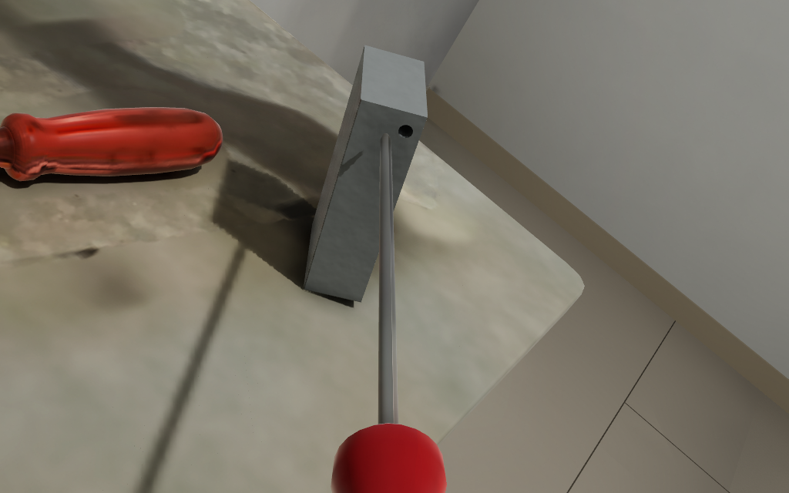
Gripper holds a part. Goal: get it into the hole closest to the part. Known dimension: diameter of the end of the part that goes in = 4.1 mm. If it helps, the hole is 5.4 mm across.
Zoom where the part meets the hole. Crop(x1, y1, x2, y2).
crop(330, 100, 430, 200)
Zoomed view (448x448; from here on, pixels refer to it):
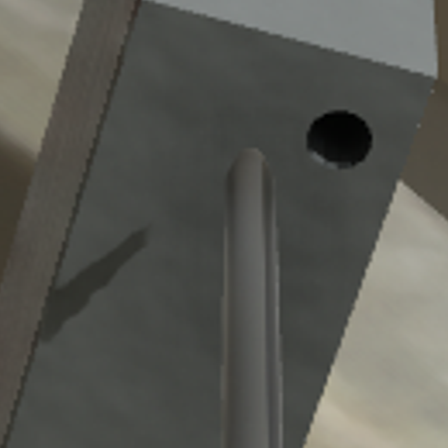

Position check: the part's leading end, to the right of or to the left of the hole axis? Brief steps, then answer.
Leading end at [249, 153], hole at [339, 140]
Gap along the axis ≈ 3.1 mm
Pushed straight in, it lands at [249, 135]
Its miss has a component of 89.3 px to the left
Scale that way ≈ 12.27 px/mm
Offset = 89.3 / 12.27 = 7.3 mm
=> Left

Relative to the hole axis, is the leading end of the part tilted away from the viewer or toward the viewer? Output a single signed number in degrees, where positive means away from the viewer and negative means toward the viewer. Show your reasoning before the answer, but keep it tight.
If it were straight, the part would be seen about 29° from end-on
It's seen about 22° from end-on
Its back end leans 29 - 22 = 7° toward the viewer, so its leading end points away from the viewer
=> 7

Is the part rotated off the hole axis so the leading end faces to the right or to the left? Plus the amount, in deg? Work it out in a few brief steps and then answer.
Leading end at [249, 153]
30 mm back along its center line: [250, 304]
If it were straight, that would be at [245, 350]
The difference has a component of 5.1 px to the right
At about 13.49 px/mm, that's 5.1 / 13.49 = 0.4 mm
Its back end leans asin(0.4 / 30) = 1° that way, so its leading end points to the left
=> Left, 1°

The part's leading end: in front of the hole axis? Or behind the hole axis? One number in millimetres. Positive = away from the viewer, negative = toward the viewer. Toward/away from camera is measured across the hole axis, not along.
-0.5

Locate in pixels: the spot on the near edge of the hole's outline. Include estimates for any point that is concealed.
[339, 110]

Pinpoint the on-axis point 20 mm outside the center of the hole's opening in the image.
[341, 265]

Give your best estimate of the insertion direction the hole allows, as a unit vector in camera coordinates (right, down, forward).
[0.00, -0.59, 0.80]

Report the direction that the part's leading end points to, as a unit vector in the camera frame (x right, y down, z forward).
[-0.01, -0.49, 0.87]

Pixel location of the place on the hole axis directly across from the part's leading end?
[339, 158]
